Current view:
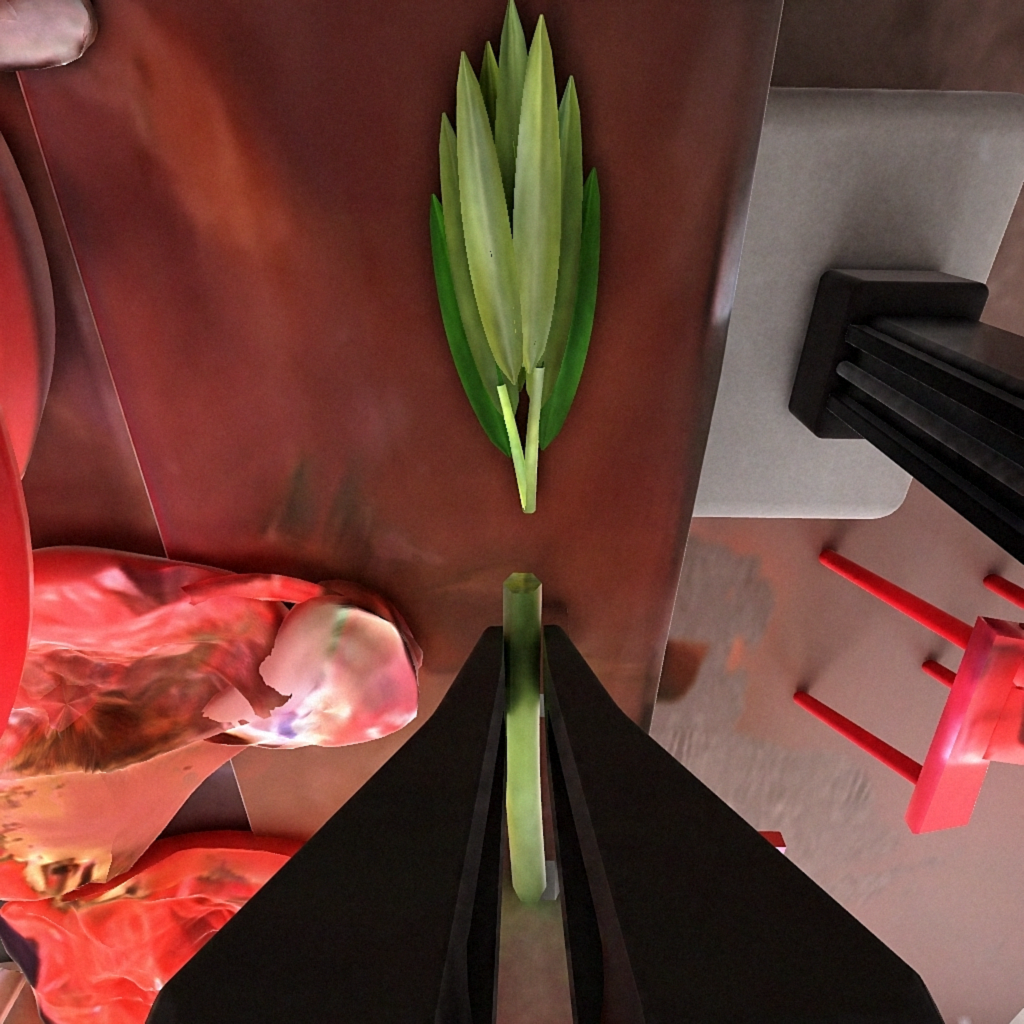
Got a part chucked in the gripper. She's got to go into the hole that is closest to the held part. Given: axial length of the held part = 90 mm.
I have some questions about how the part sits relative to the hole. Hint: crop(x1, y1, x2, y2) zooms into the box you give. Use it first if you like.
crop(420, 820, 570, 970)
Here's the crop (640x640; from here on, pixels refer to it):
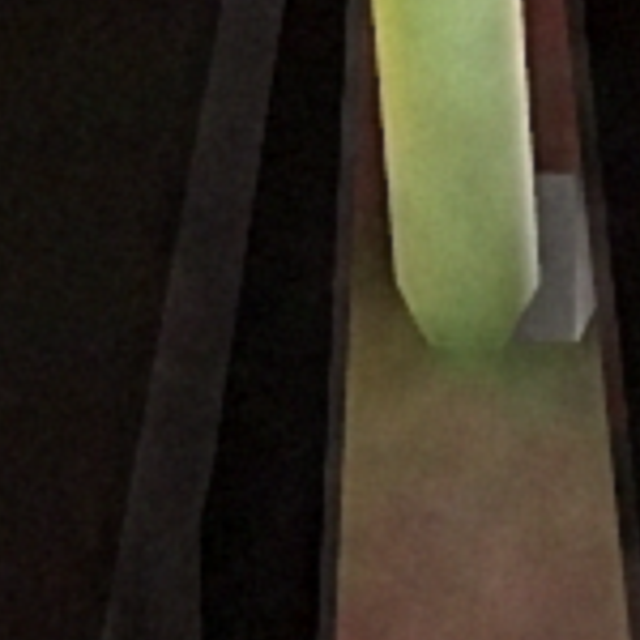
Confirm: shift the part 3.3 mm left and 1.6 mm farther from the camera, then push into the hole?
Not yet. That move goes the wrong way. Move the part 3.3 mm right and 1.6 mm farther from the camera. Then guide it straight in.
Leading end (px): (467, 283)
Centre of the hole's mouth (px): (525, 254)
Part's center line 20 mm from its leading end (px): (461, 70)
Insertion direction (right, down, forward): [0.04, 0.87, 0.50]
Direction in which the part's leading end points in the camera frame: [0.03, 0.86, 0.51]
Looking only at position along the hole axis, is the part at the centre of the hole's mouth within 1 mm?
Yes
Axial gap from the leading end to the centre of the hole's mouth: 0.2 mm
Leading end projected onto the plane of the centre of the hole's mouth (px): (467, 285)
